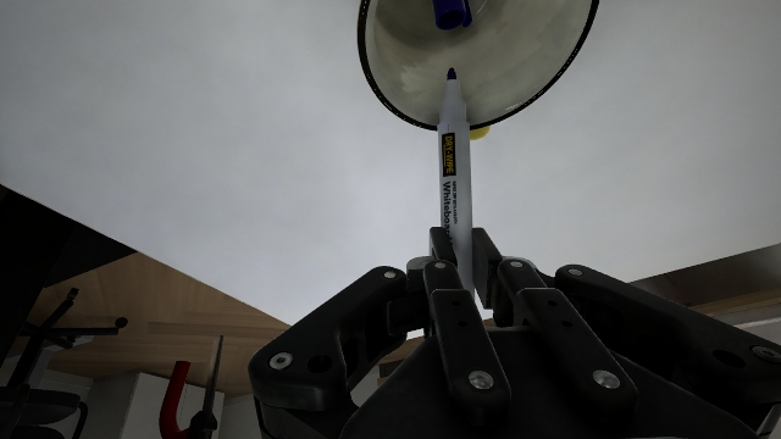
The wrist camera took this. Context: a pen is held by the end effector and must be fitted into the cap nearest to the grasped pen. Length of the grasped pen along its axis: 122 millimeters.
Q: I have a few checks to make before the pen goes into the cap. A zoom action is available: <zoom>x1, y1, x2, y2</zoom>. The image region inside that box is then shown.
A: <zoom>340, 0, 520, 180</zoom>
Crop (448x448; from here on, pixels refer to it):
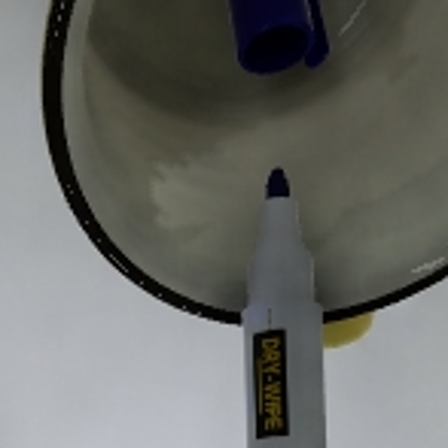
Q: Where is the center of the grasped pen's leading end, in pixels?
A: (276, 167)
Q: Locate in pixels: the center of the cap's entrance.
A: (276, 49)
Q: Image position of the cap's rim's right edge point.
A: (309, 38)
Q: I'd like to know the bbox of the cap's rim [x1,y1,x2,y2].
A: [243, 25, 308, 71]
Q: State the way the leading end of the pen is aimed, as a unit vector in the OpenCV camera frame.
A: [-0.02, -1.00, 0.06]
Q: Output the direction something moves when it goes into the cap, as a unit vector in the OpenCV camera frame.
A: [-0.15, -0.98, 0.14]
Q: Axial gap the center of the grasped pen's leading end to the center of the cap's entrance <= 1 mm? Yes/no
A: no
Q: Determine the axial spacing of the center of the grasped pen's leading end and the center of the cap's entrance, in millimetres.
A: 27
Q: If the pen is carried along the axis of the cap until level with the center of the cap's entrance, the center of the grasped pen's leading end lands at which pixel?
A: (253, 43)
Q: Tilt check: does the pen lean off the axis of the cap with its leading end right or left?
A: right
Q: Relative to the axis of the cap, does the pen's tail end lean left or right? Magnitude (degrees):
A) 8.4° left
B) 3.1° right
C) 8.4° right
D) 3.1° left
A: A
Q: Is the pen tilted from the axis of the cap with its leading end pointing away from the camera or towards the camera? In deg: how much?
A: 2.7° towards
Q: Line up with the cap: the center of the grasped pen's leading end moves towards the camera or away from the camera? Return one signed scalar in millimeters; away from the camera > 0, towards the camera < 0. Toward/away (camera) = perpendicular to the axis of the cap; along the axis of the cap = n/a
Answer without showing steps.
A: 4
